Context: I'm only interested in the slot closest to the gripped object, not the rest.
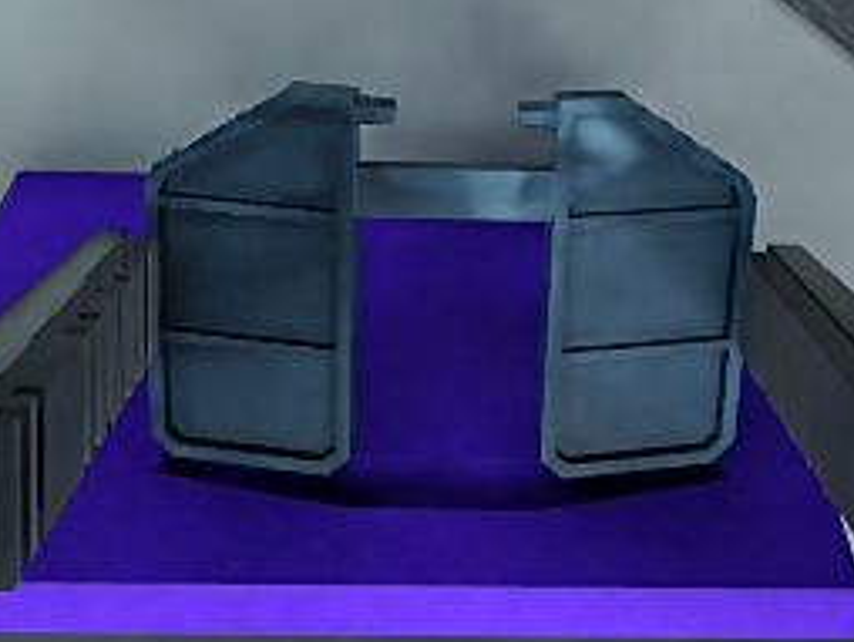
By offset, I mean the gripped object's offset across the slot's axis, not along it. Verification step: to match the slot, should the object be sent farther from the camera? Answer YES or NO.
YES
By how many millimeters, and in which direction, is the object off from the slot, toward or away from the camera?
2.5 mm toward the camera
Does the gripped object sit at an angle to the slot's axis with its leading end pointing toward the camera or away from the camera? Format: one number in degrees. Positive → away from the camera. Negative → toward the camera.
-10.0
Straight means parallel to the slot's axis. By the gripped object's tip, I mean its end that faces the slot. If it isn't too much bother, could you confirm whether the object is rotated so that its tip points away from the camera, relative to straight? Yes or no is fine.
No
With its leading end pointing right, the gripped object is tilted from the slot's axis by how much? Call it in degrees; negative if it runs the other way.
0.3
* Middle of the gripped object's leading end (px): (444, 461)
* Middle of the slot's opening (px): (445, 481)
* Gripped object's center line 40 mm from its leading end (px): (456, 119)
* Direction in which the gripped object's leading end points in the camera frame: [-0.04, 0.96, 0.27]
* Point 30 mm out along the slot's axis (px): (453, 262)
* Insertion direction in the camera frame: [-0.05, 0.90, 0.44]
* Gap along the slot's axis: 5.3 mm
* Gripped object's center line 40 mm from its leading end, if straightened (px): (457, 147)
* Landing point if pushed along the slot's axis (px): (443, 497)
